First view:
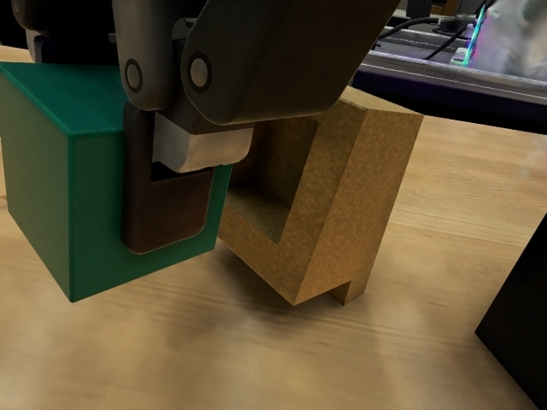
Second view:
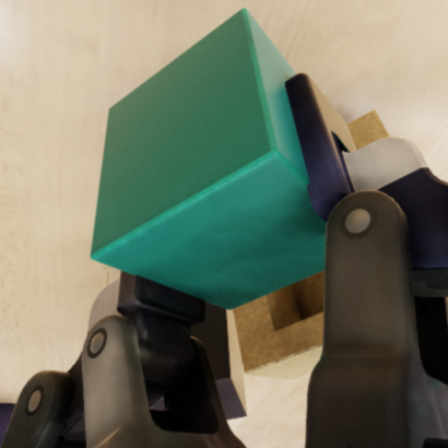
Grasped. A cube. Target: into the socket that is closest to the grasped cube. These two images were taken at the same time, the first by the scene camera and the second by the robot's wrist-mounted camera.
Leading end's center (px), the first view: (184, 158)
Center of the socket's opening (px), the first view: (253, 160)
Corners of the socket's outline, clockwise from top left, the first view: (230, 79), (319, 122), (278, 246), (206, 188)
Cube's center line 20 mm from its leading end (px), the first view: (126, 167)
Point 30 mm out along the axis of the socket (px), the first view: (184, 164)
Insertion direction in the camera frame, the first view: [0.70, -0.11, 0.70]
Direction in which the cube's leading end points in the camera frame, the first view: [0.68, -0.21, 0.71]
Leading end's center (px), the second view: (283, 211)
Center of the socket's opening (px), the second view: (316, 241)
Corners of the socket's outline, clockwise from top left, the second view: (246, 214), (354, 159), (407, 278), (274, 331)
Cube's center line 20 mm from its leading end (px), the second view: (242, 179)
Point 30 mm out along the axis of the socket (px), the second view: (276, 209)
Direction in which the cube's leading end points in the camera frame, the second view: [0.53, 0.43, 0.73]
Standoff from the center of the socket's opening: 29 mm
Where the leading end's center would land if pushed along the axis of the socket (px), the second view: (321, 243)
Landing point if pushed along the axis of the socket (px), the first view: (251, 155)
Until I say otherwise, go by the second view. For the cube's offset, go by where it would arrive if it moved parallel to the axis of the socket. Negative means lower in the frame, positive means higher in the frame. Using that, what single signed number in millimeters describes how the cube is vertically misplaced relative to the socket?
-1 mm
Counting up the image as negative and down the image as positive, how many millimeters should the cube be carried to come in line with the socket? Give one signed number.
-1 mm
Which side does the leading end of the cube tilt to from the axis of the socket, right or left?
Right
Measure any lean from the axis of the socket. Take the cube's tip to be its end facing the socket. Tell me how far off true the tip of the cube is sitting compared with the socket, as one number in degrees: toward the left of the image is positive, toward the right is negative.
-5°
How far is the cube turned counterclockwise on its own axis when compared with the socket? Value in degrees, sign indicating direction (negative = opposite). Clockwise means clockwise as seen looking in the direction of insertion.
-3
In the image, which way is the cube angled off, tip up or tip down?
Tip down
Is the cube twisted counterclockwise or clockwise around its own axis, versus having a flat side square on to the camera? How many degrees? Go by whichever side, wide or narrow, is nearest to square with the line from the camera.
32° clockwise
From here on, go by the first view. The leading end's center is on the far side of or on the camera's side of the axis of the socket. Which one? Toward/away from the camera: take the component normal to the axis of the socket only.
Far side
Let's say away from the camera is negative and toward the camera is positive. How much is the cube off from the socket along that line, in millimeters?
-1 mm
